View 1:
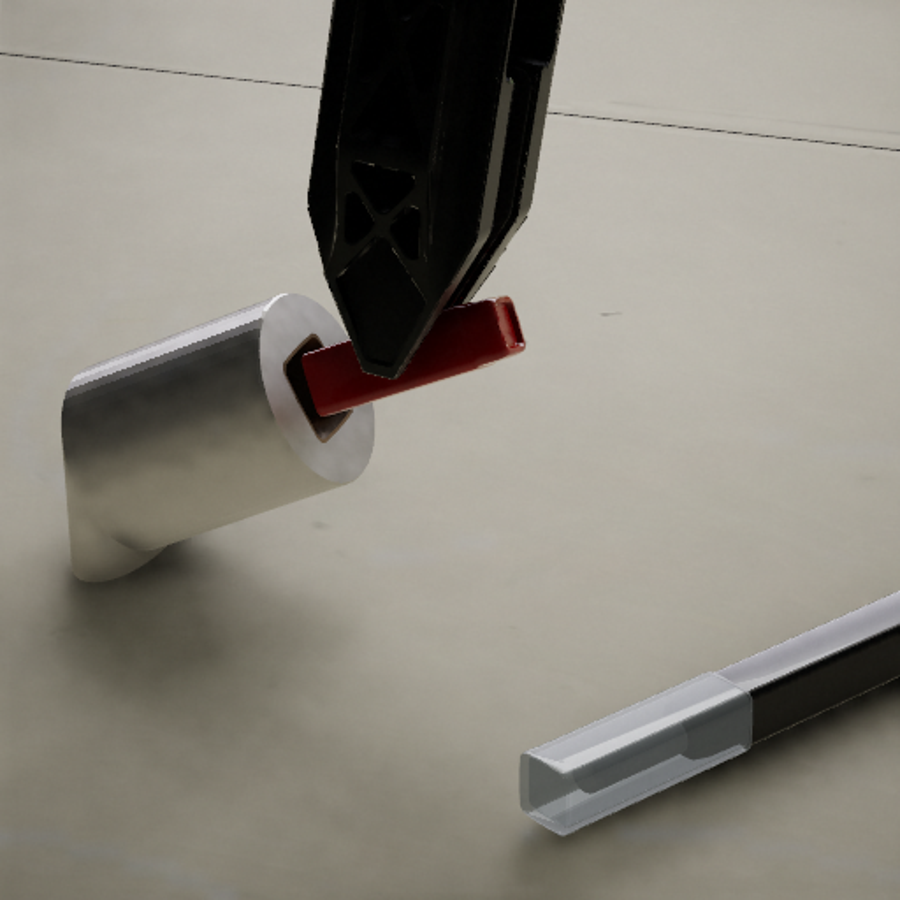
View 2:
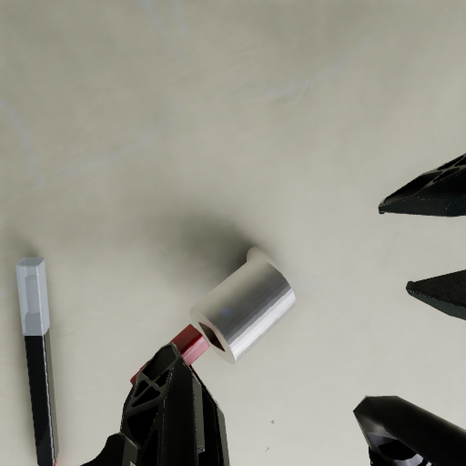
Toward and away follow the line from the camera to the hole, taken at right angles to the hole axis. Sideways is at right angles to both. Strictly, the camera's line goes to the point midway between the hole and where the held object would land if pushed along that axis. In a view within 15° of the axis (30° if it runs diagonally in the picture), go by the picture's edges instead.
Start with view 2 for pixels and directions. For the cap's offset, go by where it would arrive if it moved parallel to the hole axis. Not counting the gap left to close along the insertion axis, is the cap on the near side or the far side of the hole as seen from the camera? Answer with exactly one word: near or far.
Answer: near
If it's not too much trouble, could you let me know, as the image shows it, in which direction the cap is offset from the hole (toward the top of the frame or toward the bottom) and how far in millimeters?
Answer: Toward the top of the frame, 4.1 mm
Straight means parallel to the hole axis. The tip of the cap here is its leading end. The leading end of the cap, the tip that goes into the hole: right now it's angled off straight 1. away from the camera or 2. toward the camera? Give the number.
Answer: 2
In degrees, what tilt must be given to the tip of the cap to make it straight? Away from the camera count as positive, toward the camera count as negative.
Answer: +5°
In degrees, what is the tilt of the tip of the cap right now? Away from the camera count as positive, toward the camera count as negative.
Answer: -5°
